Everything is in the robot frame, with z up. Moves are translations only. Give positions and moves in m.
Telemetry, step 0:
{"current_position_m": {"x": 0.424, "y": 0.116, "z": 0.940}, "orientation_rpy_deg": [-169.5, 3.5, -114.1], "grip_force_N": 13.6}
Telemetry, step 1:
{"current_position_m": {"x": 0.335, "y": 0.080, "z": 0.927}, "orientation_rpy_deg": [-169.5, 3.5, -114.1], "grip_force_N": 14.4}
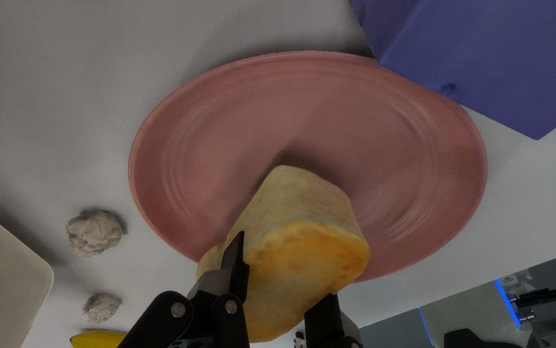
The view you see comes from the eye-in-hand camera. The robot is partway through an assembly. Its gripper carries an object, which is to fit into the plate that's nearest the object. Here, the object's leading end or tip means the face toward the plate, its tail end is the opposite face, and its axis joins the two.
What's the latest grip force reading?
14.4 N

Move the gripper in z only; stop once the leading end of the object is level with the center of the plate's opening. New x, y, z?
{"x": 0.335, "y": 0.080, "z": 0.916}
